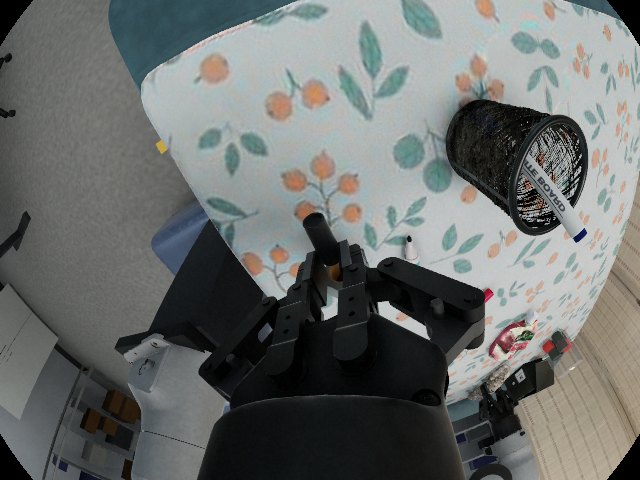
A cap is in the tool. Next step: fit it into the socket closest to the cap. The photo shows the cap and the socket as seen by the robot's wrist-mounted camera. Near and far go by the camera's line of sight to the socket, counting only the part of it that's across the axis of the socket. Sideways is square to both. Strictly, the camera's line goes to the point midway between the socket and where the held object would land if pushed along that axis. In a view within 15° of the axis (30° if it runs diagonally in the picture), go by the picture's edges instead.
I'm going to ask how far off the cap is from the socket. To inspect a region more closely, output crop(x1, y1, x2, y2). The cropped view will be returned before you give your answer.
crop(270, 200, 380, 310)
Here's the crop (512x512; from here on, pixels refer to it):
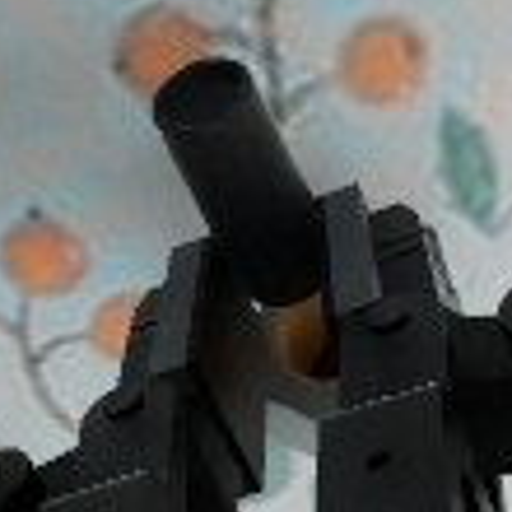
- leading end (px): (288, 265)
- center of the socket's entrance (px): (327, 333)
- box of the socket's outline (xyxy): [279, 287, 376, 380]
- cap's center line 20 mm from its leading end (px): (244, 180)
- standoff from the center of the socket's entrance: 21 mm
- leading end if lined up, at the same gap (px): (299, 282)
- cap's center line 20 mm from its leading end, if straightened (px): (254, 205)
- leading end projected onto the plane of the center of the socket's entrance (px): (317, 318)
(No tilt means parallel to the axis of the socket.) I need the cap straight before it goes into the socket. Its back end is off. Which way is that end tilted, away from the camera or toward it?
Away from the camera.
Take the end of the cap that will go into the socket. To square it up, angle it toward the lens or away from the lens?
Away from the lens
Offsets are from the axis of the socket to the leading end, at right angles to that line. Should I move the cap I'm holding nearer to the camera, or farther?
I should move it nearer.
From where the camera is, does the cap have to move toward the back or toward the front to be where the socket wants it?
front
